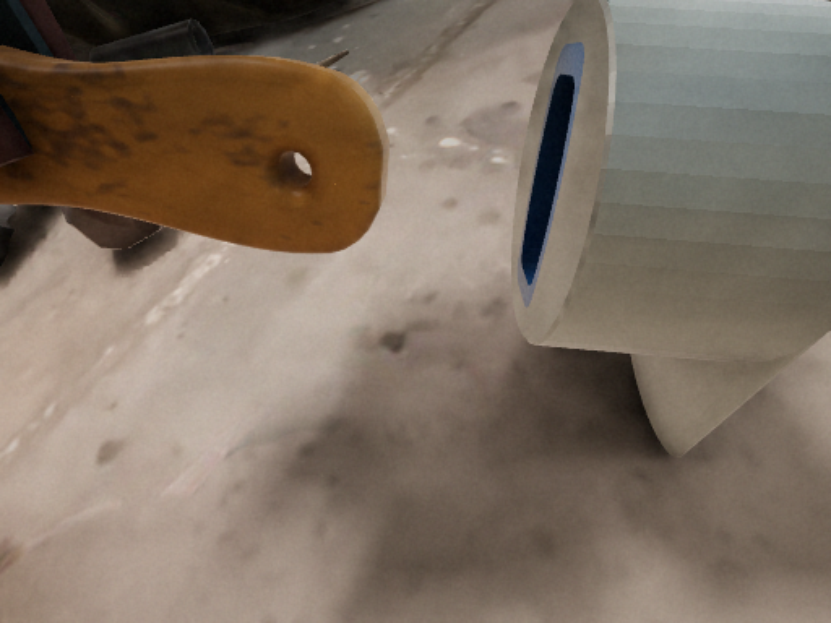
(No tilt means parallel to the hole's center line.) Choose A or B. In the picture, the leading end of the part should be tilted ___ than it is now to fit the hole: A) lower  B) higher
B
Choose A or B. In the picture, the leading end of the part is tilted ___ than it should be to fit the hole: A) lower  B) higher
A
